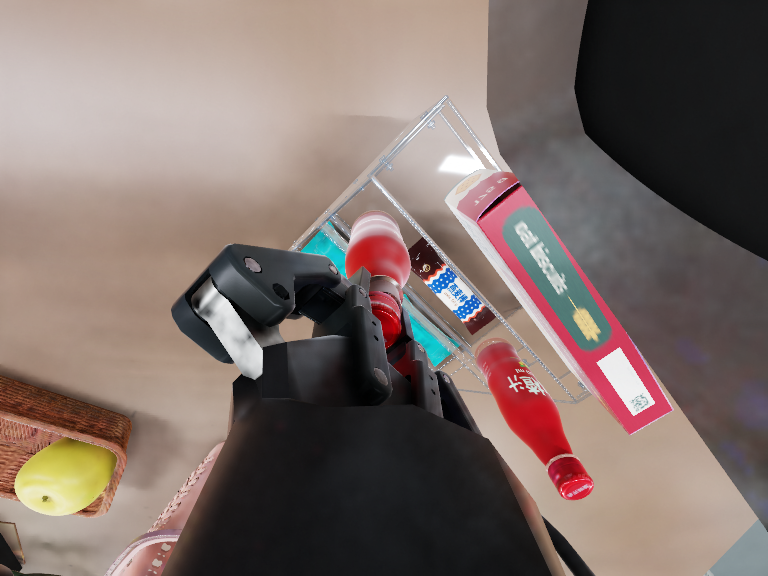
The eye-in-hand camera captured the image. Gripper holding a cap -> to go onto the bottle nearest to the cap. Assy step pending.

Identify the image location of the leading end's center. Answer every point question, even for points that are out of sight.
[374, 313]

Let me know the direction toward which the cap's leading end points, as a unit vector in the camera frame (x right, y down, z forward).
[-0.01, -0.39, 0.92]

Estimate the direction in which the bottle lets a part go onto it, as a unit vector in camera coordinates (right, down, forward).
[-0.04, -0.40, 0.92]

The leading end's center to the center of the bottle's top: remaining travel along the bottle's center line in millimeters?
3 mm

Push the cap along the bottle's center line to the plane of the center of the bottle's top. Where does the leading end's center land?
[374, 310]

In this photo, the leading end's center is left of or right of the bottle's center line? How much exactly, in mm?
Left, 4 mm

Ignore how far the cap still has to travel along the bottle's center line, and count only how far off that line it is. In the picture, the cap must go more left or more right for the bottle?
More right
